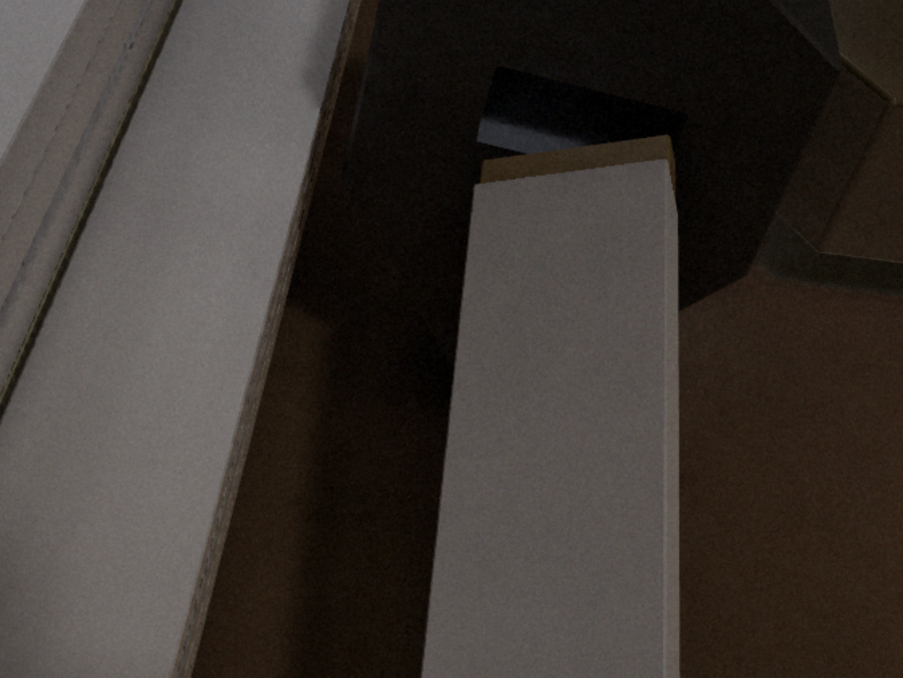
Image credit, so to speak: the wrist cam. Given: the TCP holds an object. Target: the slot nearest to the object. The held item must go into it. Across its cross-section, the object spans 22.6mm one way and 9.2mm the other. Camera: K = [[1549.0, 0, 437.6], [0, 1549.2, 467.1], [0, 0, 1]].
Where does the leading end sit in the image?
(578, 161)
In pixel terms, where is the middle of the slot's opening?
(580, 127)
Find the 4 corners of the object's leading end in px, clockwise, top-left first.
(481, 158), (669, 132), (675, 163), (491, 188)
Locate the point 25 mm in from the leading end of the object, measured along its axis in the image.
(570, 316)
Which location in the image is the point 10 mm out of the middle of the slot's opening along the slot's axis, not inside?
(579, 172)
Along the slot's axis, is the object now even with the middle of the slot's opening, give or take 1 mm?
No
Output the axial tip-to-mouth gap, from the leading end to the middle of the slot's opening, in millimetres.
8.2 mm
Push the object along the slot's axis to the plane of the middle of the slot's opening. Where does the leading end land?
(579, 125)
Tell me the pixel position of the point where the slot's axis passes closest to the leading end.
(579, 163)
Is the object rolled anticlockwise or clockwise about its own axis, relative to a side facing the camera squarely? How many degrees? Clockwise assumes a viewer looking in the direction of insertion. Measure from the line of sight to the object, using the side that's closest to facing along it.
Anticlockwise, 13°
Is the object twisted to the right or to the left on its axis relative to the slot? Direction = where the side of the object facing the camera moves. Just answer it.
Left
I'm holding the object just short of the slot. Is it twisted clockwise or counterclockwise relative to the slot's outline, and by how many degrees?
Counterclockwise, 27 degrees.
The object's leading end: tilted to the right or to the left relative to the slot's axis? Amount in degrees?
Right, 1°
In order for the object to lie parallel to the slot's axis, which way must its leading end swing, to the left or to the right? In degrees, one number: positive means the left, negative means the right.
1
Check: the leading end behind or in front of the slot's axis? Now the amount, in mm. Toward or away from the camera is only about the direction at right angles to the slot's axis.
In front, 0.3 mm
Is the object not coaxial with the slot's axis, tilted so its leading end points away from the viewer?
No
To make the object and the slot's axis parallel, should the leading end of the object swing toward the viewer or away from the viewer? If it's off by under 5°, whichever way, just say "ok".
Away
